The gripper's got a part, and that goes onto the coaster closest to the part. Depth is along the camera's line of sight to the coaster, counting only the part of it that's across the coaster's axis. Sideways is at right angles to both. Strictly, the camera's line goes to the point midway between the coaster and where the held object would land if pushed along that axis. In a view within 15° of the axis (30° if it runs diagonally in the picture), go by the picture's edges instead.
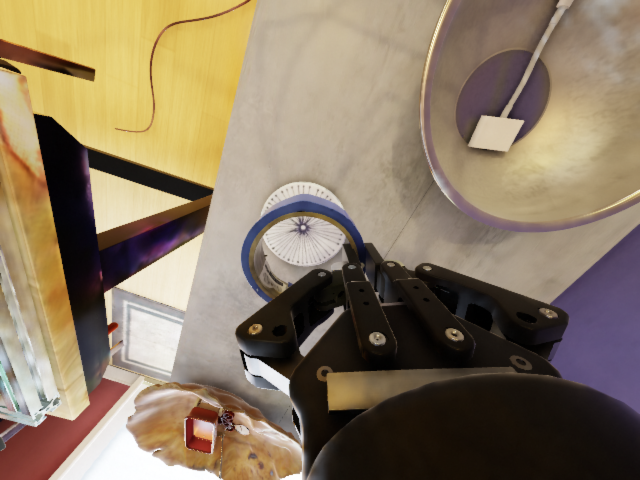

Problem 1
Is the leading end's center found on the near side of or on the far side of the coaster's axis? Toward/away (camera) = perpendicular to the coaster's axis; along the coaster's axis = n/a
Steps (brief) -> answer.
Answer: Leading end at (306, 249), coaster at (303, 227)
Gap along the axis ≈ 68.8 mm
Pushed straight on, it lands at (313, 224)
Its miss has a component of 6.9 px to the near side
Scale that way ≈ 0.8 px/mm
Offset = 6.9 / 0.8 = 8.6 mm
=> Near side

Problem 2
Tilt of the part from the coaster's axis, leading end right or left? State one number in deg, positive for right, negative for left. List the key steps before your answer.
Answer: Leading end at (306, 249)
20 mm back along its center line: (305, 260)
If it were straight, that would be at (302, 260)
The difference has a component of 2.5 px right
At about 1.29 px/mm, that's 2.5 / 1.29 = 1.9 mm
Its rear end leans asin(1.9 / 20) = 5° that way, so its leading end points left
=> -5

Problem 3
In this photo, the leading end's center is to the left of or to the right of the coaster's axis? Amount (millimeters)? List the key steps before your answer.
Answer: Leading end at (306, 249), coaster at (303, 227)
Gap along the axis ≈ 68.8 mm
Pushed straight on, it lands at (313, 224)
Its miss has a component of 8.7 px right
Scale that way ≈ 0.86 px/mm
Offset = 8.7 / 0.86 = 10.1 mm
=> Right, 10.1 mm

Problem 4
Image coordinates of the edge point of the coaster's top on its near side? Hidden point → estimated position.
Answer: (318, 185)

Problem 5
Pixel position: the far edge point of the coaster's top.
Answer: (289, 263)

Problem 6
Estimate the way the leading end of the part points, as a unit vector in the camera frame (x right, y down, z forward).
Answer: [-0.03, -0.39, 0.92]
